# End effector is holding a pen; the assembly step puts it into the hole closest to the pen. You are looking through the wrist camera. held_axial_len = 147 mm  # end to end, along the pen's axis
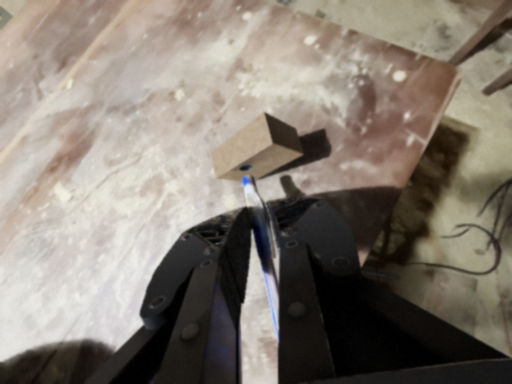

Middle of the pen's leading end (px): (247, 176)
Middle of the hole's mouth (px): (246, 168)
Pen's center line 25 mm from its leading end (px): (254, 206)
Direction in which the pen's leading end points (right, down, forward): [-0.20, -0.88, 0.43]
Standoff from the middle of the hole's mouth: 6.1 mm
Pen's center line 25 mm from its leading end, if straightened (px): (255, 208)
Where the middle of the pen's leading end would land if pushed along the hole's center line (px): (246, 168)
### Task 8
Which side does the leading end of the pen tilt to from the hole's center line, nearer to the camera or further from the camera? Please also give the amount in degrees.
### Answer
11.4° further
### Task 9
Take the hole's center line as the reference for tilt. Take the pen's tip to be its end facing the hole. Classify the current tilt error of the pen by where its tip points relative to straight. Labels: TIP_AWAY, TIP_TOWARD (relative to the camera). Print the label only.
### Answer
TIP_AWAY
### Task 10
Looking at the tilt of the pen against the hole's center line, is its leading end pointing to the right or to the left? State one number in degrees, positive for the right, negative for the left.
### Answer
0.7
